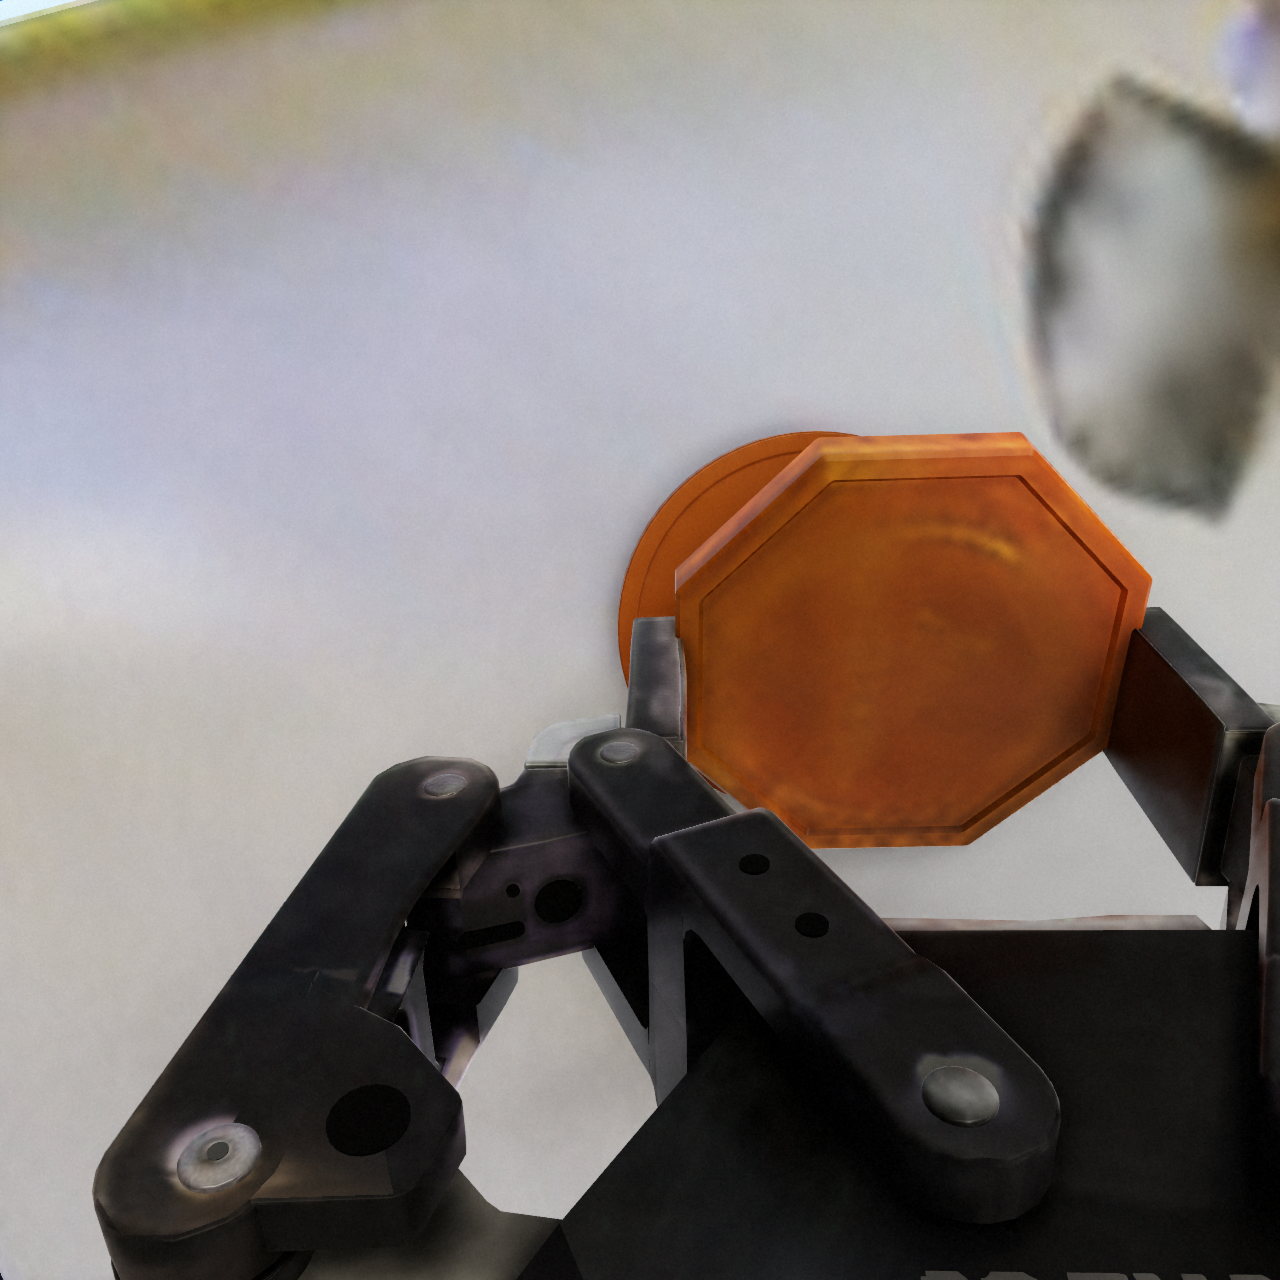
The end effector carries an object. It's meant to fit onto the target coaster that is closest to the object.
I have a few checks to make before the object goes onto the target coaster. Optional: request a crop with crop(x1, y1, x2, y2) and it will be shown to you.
crop(430, 300, 1220, 1090)
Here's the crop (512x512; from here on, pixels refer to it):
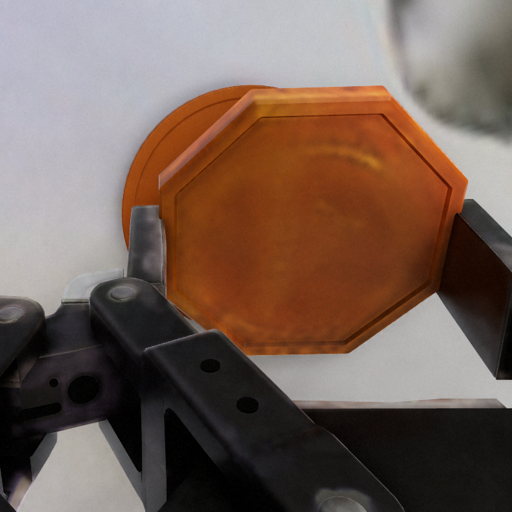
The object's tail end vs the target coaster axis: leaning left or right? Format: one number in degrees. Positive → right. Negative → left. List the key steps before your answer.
Leading end at [301, 223]
10 mm back along its center line: [309, 248]
If it were straight, that would be at [314, 233]
The difference has a component of 4.2 px left
At about 4.69 px/mm, that's 4.2 / 4.69 = 0.9 mm
Its tail end leans asin(0.9 / 10) = 5° that way, so its leading end points right
Answer: -5
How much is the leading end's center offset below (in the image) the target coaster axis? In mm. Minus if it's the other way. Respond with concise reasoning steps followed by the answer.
Leading end at [301, 223], target coaster at [247, 212]
Gap along the axis ≈ 33.2 mm
Pushed straight on, it lands at [264, 197]
Its miss has a component of 15.0 px toward the top of the picture
Scale that way ≈ 3.71 px/mm
Offset = 15.0 / 3.71 = 4.0 mm
Answer: -4.0
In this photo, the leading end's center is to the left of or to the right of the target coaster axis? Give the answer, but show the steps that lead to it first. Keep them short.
Leading end at [301, 223], target coaster at [247, 212]
Gap along the axis ≈ 33.2 mm
Pushed straight on, it lands at [264, 197]
Its miss has a component of 16.6 px right
Scale that way ≈ 3.72 px/mm
Offset = 16.6 / 3.72 = 4.5 mm
Answer: Right
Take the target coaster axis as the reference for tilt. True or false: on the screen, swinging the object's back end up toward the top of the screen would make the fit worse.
False
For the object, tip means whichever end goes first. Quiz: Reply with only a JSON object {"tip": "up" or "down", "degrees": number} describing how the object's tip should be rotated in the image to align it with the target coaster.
{"tip": "down", "degrees": 19}
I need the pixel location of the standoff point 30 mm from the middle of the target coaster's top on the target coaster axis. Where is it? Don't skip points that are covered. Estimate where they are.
[276, 238]
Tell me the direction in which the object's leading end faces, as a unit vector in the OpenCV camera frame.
[0.02, -0.51, 0.86]
